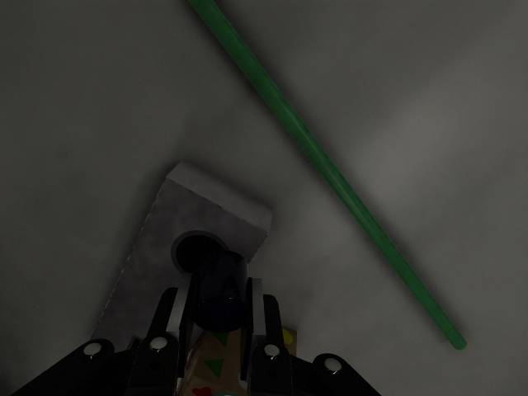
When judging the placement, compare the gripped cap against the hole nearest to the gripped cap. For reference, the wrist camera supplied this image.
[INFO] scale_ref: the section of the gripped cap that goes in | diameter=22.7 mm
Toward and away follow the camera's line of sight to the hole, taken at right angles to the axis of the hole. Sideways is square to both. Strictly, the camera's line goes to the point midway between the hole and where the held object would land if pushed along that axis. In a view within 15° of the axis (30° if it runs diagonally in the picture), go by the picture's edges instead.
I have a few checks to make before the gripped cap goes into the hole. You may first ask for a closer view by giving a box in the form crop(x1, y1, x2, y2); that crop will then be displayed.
crop(120, 200, 310, 390)
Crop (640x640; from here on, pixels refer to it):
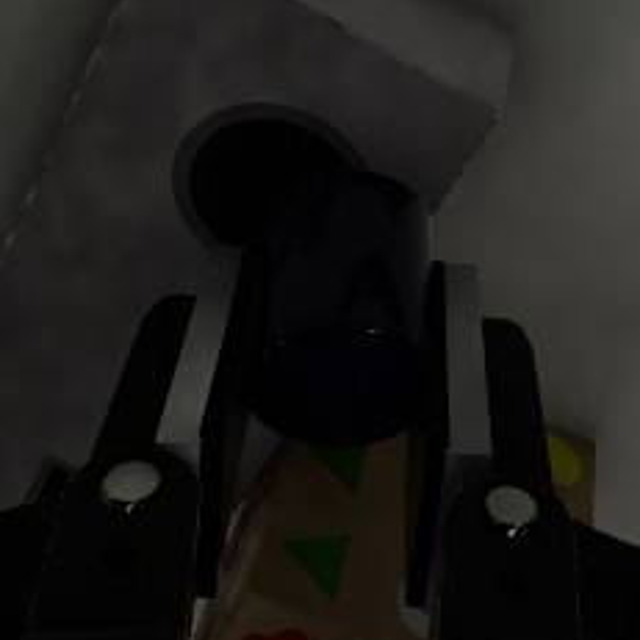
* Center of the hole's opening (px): (273, 193)
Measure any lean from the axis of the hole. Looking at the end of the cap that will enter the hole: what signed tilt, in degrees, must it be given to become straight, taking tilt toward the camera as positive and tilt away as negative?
-6°
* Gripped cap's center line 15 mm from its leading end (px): (344, 315)
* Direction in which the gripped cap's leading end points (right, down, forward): [-0.05, -0.56, 0.83]
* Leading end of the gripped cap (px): (349, 228)
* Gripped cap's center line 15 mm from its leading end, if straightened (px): (325, 300)
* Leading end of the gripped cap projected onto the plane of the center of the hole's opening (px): (359, 201)
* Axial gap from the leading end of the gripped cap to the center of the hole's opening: 0.7 cm
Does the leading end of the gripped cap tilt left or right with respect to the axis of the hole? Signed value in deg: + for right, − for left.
-11
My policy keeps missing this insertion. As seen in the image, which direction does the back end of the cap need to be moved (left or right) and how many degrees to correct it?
Left, 11 degrees
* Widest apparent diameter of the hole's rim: 173 px
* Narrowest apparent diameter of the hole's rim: 140 px
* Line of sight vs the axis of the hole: 37 degrees
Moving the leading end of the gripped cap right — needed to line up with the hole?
No
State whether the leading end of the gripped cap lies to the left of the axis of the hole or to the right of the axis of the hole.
Right
